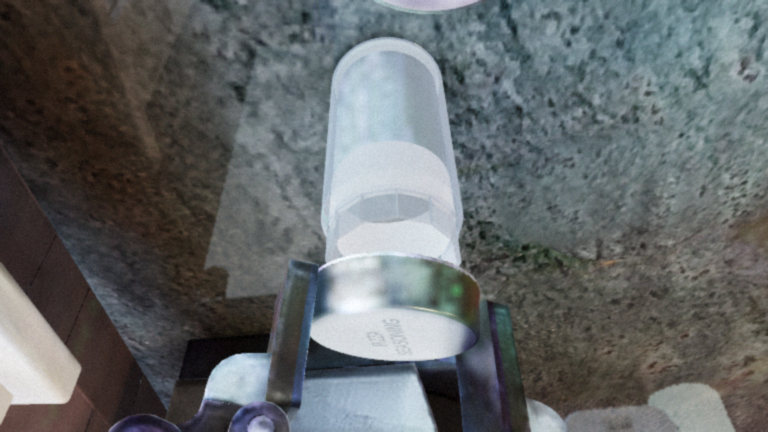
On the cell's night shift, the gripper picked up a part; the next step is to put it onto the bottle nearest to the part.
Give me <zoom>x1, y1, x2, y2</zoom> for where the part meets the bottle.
<zoom>260, 142, 550, 432</zoom>
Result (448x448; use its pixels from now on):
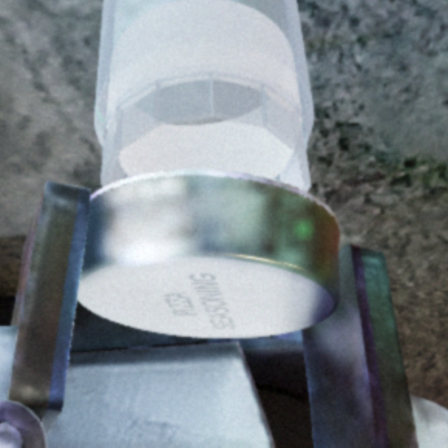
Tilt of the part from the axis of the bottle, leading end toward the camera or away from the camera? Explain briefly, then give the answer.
If it were straight, the part would be seen about 54° from end-on
It's seen about 67° from end-on
Its tail end leans 67 - 54 = 13° away from the camera, so its leading end points toward the camera
Answer: Toward
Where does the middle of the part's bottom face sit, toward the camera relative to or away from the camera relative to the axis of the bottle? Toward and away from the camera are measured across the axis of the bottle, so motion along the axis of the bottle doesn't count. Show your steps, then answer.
Leading end at (208, 225), bottle at (206, 183)
Gap along the axis ≈ 10.9 mm
Pushed straight on, it lands at (206, 176)
Its miss has a component of 7.5 px toward the camera
Scale that way ≈ 3.41 px/mm
Offset = 7.5 / 3.41 = 2.2 mm
Answer: Toward
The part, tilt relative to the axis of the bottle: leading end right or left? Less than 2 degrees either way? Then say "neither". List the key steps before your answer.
Leading end at (208, 225)
10 mm back along its center line: (205, 280)
If it were straight, that would be at (210, 274)
The difference has a component of 4.8 px left
At about 5.99 px/mm, that's 4.8 / 5.99 = 0.8 mm
Its tail end leans asin(0.8 / 10) = 5° that way, so its leading end points right
Answer: Right
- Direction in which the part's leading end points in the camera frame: [0.06, -0.87, 0.50]
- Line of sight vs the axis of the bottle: 52 degrees
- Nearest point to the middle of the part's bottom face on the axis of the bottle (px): (208, 232)
